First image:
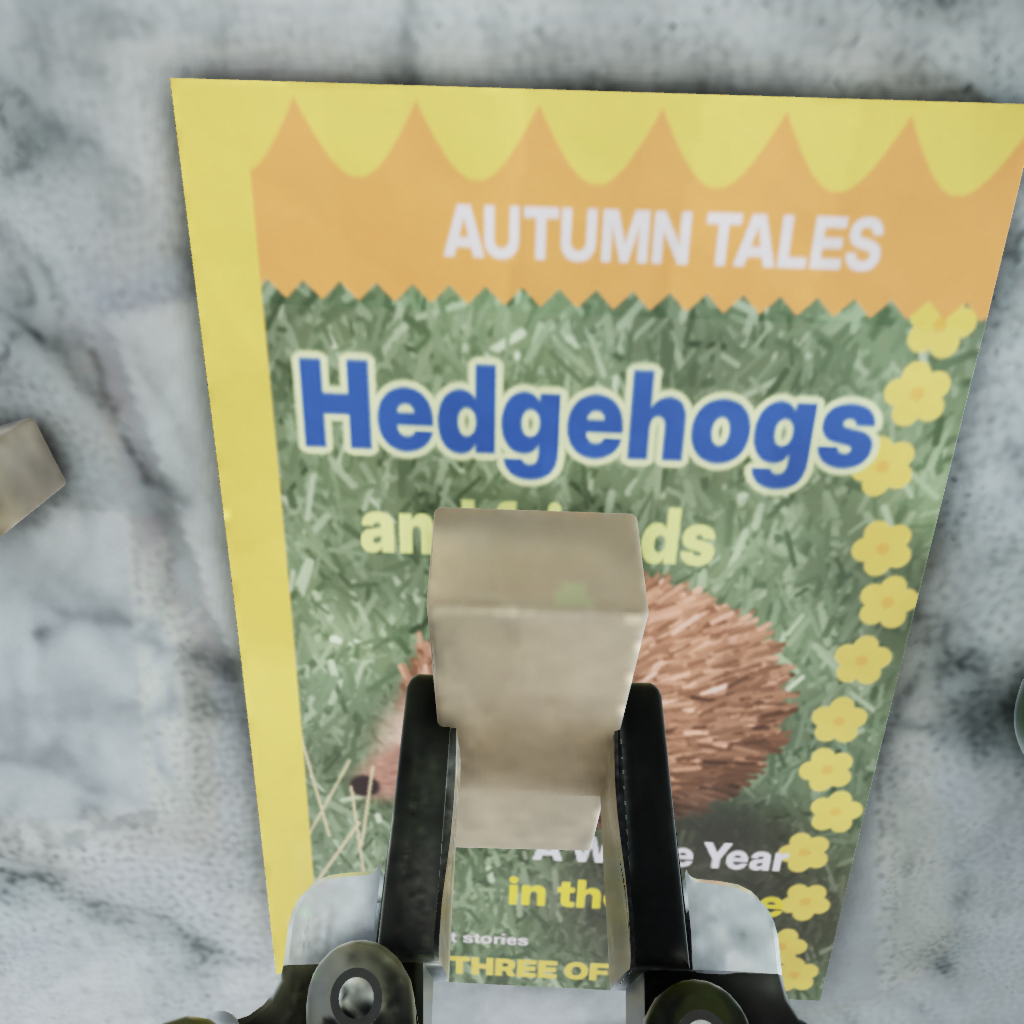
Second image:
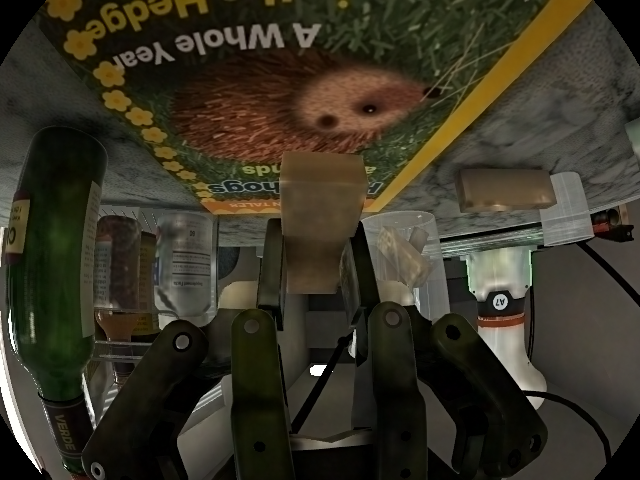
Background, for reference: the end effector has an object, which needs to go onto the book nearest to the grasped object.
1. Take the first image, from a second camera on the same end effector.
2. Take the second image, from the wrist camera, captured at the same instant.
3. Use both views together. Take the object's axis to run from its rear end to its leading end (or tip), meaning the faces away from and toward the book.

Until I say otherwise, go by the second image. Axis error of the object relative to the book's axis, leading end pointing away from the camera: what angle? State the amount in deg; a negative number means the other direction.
26

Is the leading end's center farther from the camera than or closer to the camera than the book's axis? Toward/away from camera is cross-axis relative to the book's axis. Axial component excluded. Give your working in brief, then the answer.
The second image: leading end at (315, 225), book at (298, 145)
The first image: leading end at (526, 664), book at (563, 640)
Let g be the gap along the axis, d the offset away from the second image's camera, and s the offset to the right in the second image
s ≈ 6.5 mm
In the second image it looks 32.8 mm out along the axis: 0.85 g + 0.52 d - 0.02 s = 32.8
In the first image it looks 3.6 mm out along the axis: 0.52 g - 0.85 d - 0.03 s = 3.6
Solving: g = 30.2 mm, d = 14.0 mm
Answer: Farther

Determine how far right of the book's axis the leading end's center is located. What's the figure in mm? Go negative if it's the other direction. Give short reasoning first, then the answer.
Leading end at (315, 225), book at (298, 145)
Gap along the axis ≈ 30.0 mm
Pushed straight on, it lands at (313, 161)
Its miss has a component of 15.0 px right
Scale that way ≈ 2.32 px/mm
Offset = 15.0 / 2.32 = 6.5 mm
Answer: 6.5
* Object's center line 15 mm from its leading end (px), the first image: (526, 754)
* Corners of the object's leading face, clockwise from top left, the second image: (282, 149), (362, 152), (334, 268), (287, 268)
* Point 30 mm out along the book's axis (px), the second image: (298, 216)
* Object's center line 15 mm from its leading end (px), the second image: (316, 255)
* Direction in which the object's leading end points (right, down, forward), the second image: [-0.04, -0.81, 0.58]
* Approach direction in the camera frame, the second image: [-0.04, -0.98, 0.17]
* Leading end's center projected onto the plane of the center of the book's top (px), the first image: (529, 575)

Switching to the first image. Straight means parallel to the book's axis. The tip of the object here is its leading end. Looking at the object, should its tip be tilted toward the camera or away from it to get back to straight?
away

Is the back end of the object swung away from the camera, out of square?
Yes
